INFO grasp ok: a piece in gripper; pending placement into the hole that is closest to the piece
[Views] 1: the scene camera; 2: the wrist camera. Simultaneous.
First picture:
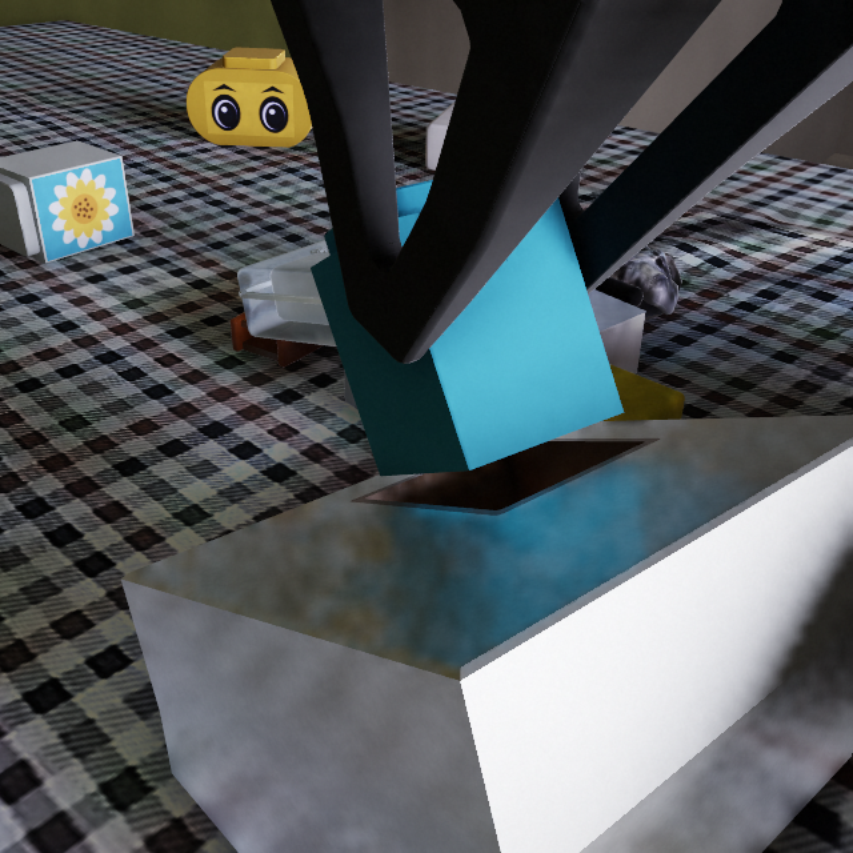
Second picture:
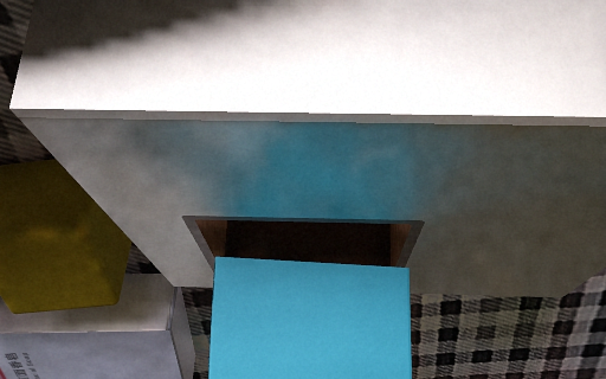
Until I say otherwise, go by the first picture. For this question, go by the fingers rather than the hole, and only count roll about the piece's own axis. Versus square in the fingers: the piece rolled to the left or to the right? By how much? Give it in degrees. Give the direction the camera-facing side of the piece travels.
left, 7°
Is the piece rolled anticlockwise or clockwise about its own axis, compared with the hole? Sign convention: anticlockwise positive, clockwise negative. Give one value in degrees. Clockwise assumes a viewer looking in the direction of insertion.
-8
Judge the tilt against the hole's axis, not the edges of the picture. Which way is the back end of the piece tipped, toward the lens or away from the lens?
Away from the lens
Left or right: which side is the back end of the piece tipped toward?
Left
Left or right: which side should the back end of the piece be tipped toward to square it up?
Right
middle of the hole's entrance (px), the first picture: x=502, y=470
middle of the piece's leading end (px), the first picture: x=497, y=446
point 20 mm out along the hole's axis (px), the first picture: x=476, y=356
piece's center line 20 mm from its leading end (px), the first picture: x=463, y=333
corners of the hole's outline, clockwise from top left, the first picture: x=360, y=499, x=504, y=441, x=649, y=440, x=499, y=510
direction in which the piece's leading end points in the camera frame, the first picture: [0.29, 0.95, 0.07]
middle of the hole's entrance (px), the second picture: x=304, y=252
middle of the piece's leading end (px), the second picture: x=302, y=274
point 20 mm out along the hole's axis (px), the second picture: x=300, y=362
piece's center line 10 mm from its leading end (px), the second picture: x=300, y=330
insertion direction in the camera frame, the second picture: [0.04, -0.93, 0.37]
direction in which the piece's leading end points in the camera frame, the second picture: [0.03, -0.96, 0.27]
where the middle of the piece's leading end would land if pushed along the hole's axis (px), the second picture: x=303, y=253
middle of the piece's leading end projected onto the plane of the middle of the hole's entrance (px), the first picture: x=503, y=470
